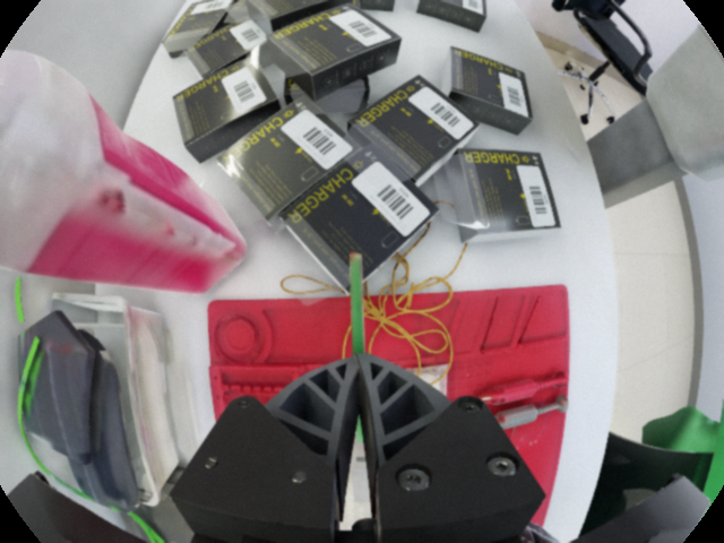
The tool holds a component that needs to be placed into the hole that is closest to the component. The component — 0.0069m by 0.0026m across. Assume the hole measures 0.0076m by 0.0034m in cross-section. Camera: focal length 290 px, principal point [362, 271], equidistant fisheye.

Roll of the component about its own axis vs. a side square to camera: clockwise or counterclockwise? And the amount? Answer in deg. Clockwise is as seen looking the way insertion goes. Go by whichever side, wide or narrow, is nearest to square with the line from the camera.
Can't tell exactly from this view: somewhere between 35° clockwise and 7° clockwise. A closer look or another angle would help.
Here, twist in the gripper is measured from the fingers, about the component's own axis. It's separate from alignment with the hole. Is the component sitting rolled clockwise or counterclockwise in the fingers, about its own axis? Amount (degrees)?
Unclear from this view: probably between 28° clockwise and 0°. A closer look or another angle would help.
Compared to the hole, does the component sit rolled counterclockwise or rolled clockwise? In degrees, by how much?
Can't tell exactly from this view: somewhere between 21° clockwise and 7° counterclockwise. I'd look again from closer, or from another side.
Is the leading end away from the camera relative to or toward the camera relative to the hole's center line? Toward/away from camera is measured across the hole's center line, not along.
away
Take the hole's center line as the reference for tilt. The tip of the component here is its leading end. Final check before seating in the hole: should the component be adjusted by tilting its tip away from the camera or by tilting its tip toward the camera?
It should be adjusted by tilting its tip 5° toward the camera.
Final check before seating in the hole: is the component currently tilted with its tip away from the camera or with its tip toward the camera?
It is tilted with its tip 5° away from the camera.
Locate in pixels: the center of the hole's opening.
[362, 459]
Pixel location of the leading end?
[362, 441]
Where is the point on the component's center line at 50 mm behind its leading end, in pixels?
[360, 396]
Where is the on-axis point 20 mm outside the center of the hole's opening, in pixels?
[362, 443]
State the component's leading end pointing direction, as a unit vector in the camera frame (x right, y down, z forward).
[0.02, 0.86, 0.50]
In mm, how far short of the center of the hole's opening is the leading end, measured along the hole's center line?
6.8 mm
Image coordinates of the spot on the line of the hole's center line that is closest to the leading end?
[362, 454]
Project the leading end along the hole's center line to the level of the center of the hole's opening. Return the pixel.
[362, 447]
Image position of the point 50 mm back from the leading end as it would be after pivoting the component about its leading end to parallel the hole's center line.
[360, 389]
